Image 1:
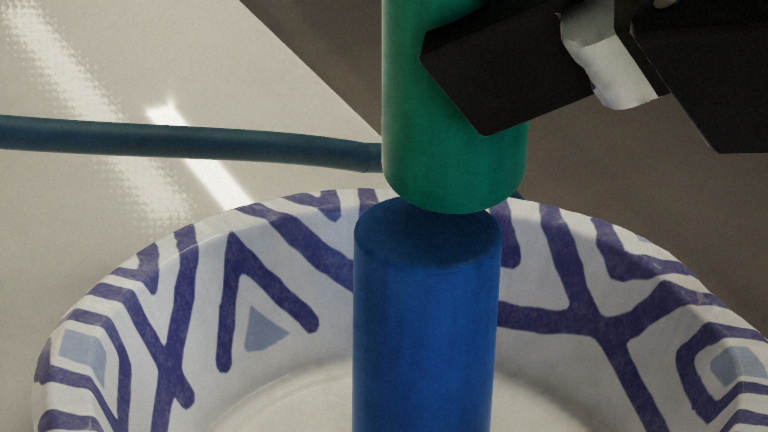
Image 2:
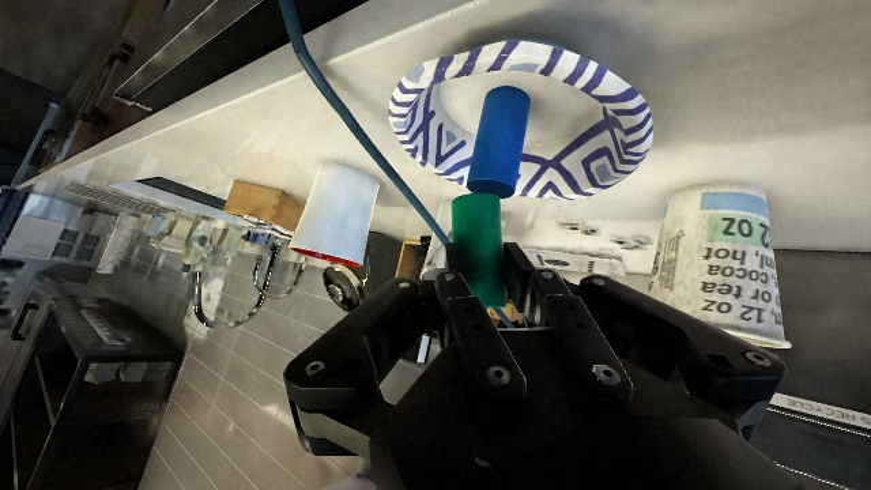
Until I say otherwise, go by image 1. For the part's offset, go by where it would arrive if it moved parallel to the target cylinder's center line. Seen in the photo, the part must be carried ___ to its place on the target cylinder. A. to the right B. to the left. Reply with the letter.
B

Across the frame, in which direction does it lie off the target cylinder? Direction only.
right

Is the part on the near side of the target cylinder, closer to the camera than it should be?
No

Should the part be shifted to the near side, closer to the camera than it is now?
Yes

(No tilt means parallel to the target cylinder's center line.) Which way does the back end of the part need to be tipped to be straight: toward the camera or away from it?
The back end needs to be tipped away from the camera.

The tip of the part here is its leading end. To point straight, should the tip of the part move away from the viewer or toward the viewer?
toward
